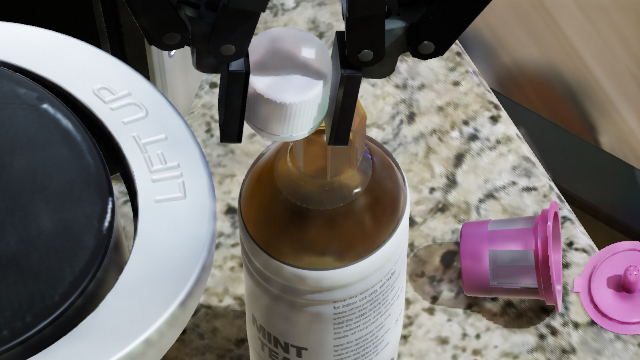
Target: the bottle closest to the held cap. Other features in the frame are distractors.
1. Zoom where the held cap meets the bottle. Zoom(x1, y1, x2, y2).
zoom(170, 0, 440, 270)
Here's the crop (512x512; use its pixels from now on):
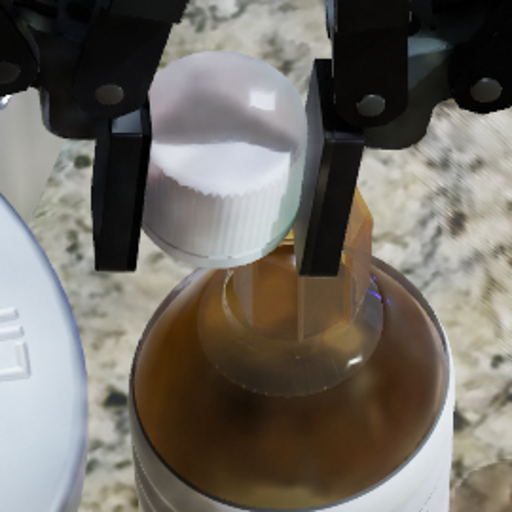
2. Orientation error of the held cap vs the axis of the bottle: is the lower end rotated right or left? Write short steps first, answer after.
Lower end at [215, 195]
20 mm back along its center line: [220, 134]
If it were straight, that would be at [213, 125]
The difference has a component of 7.1 px right
At about 5.73 px/mm, that's 7.1 / 5.73 = 1.2 mm
Its upper end leans asin(1.2 / 20) = 3° that way, so its lower end points left
So: left
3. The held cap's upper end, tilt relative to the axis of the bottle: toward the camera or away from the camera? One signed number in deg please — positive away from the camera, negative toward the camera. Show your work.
If it were straight, the held cap would be seen about 38° from end-on
It's seen about 32° from end-on
Its upper end leans 38 - 32 = 6° toward the camera, so its lower end points away from the camera
So: -6
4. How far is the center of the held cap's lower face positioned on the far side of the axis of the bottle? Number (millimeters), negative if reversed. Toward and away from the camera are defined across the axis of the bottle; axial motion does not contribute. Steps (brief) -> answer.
Lower end at [215, 195], bottle at [302, 216]
Gap along the axis ≈ 10.0 mm
Pushed straight on, it lands at [216, 229]
Its miss has a component of 11.3 px toward the camera
Scale that way ≈ 4.36 px/mm
Offset = 11.3 / 4.36 = 2.6 mm
So: -2.6
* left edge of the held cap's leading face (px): [130, 194]
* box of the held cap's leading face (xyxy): [131, 124, 299, 268]
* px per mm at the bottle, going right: 5.4
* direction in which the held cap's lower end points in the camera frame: [-0.06, 0.49, 0.87]
